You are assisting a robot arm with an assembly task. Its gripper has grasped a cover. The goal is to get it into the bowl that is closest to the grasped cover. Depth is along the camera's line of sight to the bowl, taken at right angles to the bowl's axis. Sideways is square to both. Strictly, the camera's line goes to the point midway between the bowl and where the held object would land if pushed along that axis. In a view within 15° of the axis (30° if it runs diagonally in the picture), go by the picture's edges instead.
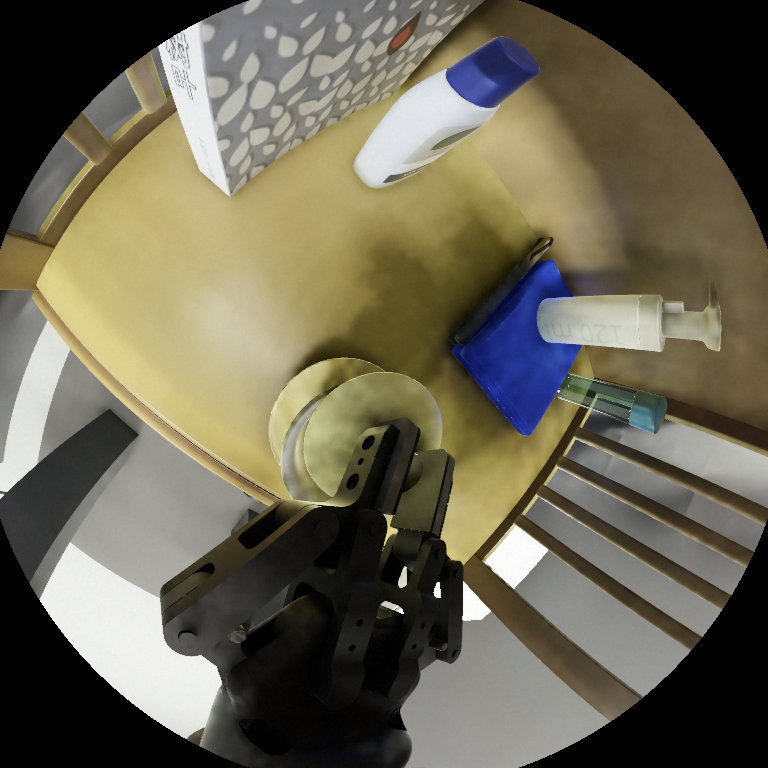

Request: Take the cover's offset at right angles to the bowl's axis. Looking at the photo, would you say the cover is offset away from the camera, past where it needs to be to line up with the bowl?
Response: No
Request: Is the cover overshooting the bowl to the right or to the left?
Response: right
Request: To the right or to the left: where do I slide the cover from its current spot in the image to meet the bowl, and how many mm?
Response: To the left, 10.6 mm
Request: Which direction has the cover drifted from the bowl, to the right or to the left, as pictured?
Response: It has drifted to the right.
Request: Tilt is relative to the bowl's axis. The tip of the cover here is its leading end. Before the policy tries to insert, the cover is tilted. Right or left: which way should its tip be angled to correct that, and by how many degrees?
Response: Left, 2 degrees
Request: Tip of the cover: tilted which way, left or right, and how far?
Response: 2° to the right
